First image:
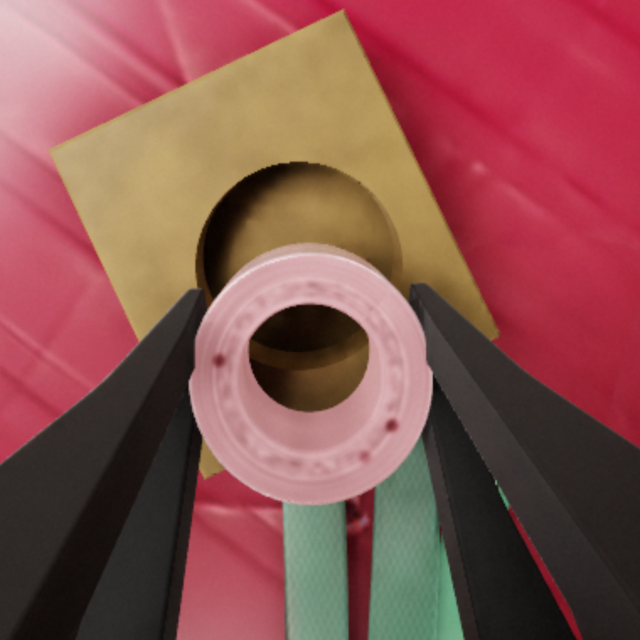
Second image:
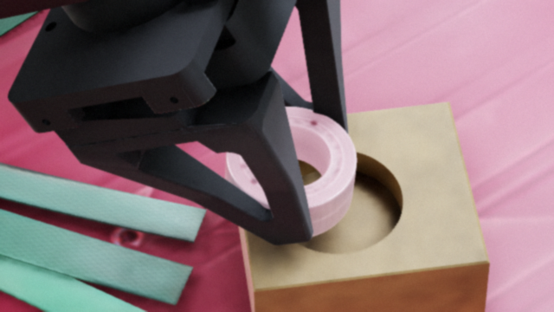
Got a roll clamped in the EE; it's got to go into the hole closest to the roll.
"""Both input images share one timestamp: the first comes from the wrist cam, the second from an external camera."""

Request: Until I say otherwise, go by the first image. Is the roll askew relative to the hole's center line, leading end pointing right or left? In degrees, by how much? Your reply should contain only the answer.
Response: Right, 0.6°
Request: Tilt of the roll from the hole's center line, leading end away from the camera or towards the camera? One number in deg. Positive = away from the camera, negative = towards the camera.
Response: +4.2
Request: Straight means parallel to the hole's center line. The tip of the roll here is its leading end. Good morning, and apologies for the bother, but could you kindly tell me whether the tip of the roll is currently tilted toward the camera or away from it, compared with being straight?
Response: Away
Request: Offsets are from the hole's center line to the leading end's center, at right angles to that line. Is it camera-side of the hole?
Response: No.
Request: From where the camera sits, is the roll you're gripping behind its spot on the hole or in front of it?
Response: Behind
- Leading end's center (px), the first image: [308, 348]
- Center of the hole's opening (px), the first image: [299, 265]
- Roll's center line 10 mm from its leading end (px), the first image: [309, 364]
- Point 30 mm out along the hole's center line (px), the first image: [302, 309]
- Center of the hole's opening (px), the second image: [337, 200]
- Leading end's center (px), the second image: [288, 188]
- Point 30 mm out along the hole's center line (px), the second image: [337, 141]
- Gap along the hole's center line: 3 mm
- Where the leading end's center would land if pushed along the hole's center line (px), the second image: [288, 193]
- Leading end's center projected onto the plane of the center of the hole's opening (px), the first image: [308, 343]
